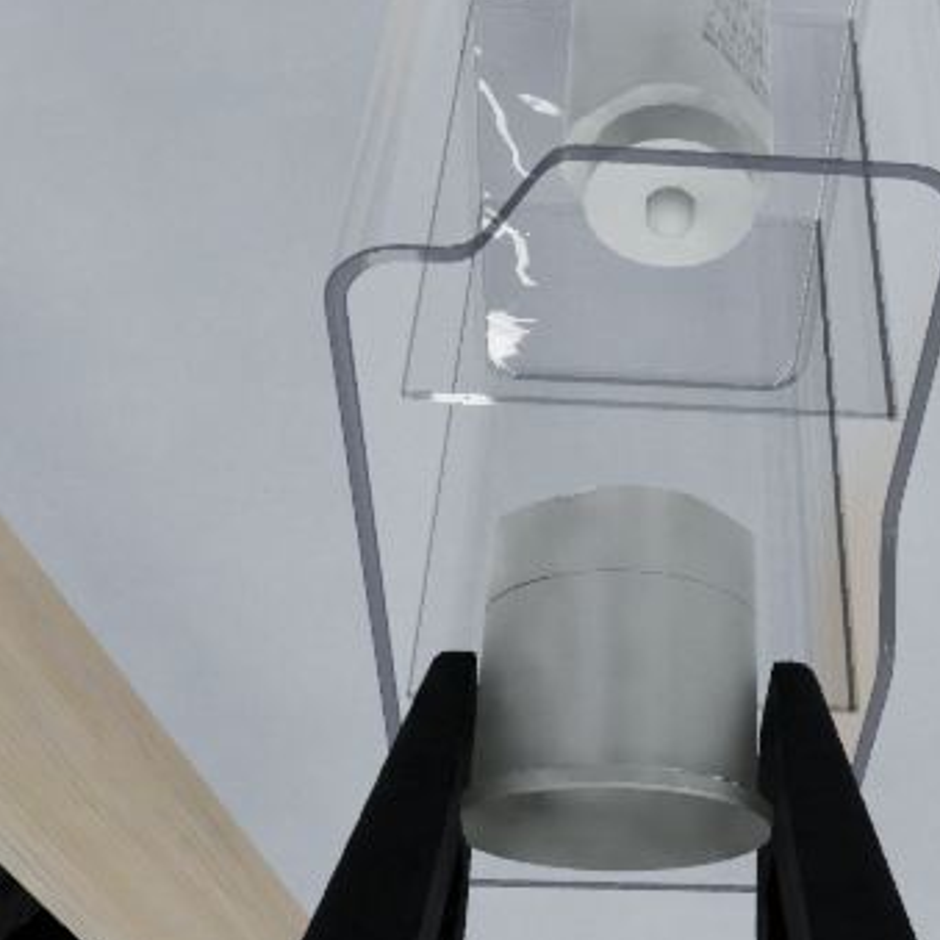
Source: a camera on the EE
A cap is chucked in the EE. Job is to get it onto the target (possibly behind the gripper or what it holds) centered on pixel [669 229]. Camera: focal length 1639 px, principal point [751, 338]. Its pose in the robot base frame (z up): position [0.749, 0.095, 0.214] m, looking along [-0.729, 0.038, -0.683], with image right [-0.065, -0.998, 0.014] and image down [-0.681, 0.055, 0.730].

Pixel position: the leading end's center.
[624, 543]
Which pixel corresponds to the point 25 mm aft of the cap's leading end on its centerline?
[613, 818]
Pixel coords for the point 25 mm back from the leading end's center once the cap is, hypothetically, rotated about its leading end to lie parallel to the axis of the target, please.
[612, 795]
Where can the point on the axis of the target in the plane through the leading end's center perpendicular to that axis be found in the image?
[659, 545]
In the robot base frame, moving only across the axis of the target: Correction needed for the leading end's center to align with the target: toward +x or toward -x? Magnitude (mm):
-x, 1 mm
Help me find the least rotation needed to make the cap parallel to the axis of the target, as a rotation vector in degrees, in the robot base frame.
[1, 12, 0]
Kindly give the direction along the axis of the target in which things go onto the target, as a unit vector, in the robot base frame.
[0.00, 0.00, -1.00]
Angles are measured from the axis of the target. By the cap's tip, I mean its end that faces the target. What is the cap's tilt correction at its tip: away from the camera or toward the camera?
The tip needs 12° away from the camera.
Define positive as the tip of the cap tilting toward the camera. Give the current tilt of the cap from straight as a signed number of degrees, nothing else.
12
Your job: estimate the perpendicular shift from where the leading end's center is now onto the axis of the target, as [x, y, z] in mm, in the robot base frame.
[-0.5, -3.2, 0.0]
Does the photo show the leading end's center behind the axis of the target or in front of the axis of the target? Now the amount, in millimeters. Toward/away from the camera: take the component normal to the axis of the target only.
0 mm
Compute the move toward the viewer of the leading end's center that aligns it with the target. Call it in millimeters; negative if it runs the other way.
0
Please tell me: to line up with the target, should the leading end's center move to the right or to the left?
right
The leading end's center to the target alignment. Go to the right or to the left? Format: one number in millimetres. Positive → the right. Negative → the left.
3
